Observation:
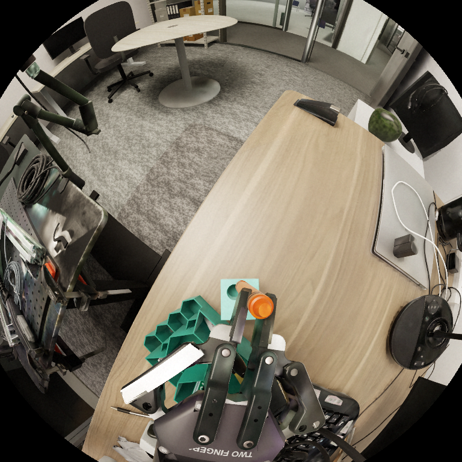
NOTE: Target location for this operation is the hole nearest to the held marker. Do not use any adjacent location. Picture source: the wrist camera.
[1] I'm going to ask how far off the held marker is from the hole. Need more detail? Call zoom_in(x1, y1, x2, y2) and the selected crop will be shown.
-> zoom_in(200, 240, 300, 340)
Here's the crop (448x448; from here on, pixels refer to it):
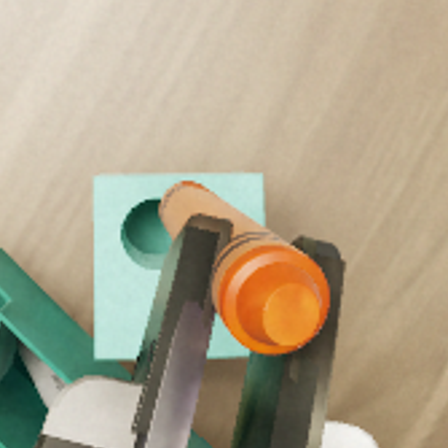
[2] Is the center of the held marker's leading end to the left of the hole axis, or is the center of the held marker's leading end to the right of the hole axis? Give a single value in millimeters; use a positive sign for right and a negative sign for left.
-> 7.7
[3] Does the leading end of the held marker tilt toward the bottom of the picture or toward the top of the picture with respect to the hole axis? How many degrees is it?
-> Up, 4 degrees
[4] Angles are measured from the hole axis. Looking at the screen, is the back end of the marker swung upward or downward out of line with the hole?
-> downward
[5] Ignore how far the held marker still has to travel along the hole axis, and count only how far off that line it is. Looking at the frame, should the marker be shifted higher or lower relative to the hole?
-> Lower
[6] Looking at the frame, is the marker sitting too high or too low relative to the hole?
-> Too high
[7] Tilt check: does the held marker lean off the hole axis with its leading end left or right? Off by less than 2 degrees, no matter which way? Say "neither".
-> Left
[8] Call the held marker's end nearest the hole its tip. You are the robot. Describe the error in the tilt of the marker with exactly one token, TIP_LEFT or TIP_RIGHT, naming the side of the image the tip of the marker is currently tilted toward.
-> TIP_LEFT
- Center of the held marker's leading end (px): (187, 207)
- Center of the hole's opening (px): (157, 234)
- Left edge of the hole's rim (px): (120, 234)
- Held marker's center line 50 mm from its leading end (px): (214, 236)
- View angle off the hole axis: 5 degrees
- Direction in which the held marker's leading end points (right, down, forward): [-0.05, 0.18, 0.98]
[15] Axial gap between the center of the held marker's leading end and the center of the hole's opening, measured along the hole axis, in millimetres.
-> Hard to tell from nearly end-on: probably 0 to 16 mm. A look from the side would help.
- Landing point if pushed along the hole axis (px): (186, 207)
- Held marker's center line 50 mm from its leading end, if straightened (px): (201, 221)
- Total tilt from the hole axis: 5 degrees
